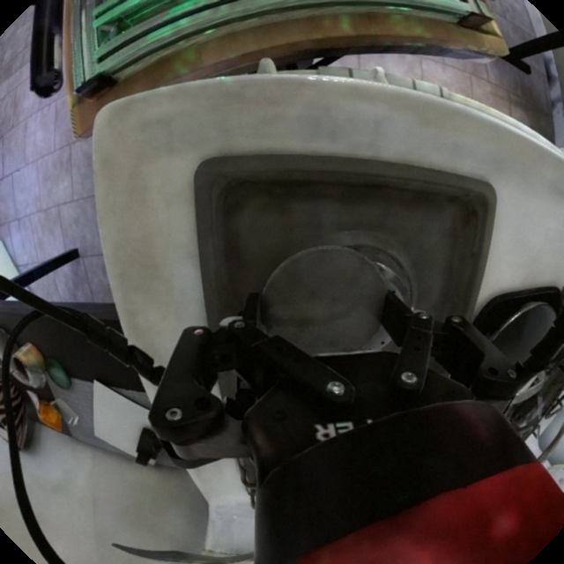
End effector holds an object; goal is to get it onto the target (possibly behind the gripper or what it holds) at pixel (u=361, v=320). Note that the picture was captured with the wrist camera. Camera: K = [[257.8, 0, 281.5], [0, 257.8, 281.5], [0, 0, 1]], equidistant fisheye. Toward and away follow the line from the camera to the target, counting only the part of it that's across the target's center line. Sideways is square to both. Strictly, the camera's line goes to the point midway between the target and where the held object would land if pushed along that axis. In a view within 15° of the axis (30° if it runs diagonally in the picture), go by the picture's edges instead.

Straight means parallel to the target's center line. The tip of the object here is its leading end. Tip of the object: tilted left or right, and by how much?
Left by 2°
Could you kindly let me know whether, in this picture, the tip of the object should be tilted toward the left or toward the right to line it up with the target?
The tip should be tilted toward the right.
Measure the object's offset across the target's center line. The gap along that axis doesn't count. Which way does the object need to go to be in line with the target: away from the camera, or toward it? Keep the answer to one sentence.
It needs to go away from the camera.
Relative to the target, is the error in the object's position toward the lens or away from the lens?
Toward the lens
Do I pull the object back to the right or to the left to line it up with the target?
right
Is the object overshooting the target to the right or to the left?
left
